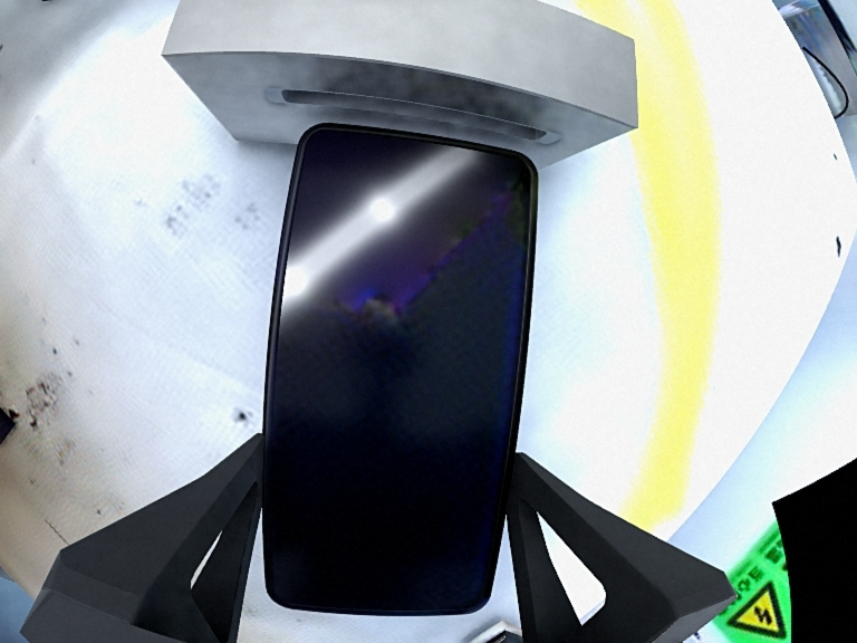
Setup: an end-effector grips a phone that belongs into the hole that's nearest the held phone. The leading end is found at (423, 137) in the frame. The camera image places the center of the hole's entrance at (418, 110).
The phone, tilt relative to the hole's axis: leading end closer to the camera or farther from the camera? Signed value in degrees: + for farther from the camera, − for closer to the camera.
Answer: 8

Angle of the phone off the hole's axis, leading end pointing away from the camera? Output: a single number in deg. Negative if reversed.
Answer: 8

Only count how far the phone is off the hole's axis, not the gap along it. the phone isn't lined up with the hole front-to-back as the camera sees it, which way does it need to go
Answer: forward, toward the camera

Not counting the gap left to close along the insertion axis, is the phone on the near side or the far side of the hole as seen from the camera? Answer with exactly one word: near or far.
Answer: far

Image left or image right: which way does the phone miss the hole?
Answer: Image right

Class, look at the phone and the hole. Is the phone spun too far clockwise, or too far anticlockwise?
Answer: anticlockwise
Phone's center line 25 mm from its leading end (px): (414, 209)
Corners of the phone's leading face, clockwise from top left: (314, 119), (529, 152), (520, 161), (317, 131)
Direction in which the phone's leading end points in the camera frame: [0.10, -0.99, 0.03]
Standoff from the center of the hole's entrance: 3 mm
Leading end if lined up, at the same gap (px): (416, 121)
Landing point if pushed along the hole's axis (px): (424, 127)
